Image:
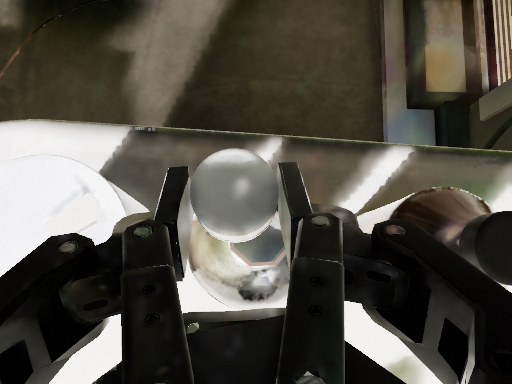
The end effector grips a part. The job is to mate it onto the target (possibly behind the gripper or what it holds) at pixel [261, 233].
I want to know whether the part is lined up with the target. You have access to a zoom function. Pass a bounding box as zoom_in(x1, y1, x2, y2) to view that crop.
zoom_in(90, 90, 330, 330)
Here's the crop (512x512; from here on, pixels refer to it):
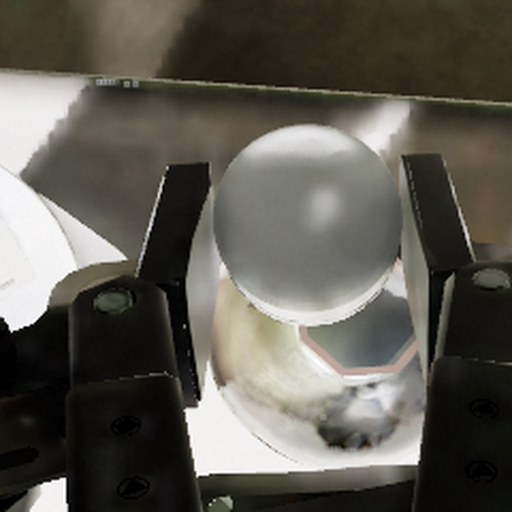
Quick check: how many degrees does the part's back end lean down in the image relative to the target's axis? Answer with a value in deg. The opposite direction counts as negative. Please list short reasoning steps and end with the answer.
Bottom at (310, 235)
20 mm back along its center line: (309, 216)
If it were straight, that would be at (312, 218)
The difference has a component of 1.7 px up in the image
At about 6.43 px/mm, that's 1.7 / 6.43 = 0.3 mm
Its back end leans asin(0.3 / 20) = 1° that way, so its bottom points down in the image
=> -1
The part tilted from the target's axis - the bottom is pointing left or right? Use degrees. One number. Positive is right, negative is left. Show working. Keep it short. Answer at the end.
Bottom at (310, 235)
20 mm back along its center line: (309, 216)
If it were straight, that would be at (312, 218)
The difference has a component of 2.4 px left
At about 6.51 px/mm, that's 2.4 / 6.51 = 0.4 mm
Its back end leans asin(0.4 / 20) = 1° that way, so its bottom points right
=> 1
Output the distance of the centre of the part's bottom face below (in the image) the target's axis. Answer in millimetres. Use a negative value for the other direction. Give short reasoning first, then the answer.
Bottom at (310, 235), target at (365, 307)
Gap along the axis ≈ 6.8 mm
Pushed straight on, it lands at (309, 240)
Its miss has a component of 65.9 px up in the image
Scale that way ≈ 5.6 px/mm
Offset = 65.9 / 5.6 = 11.8 mm
=> -11.8
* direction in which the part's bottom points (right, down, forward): [-0.04, 0.16, 0.99]
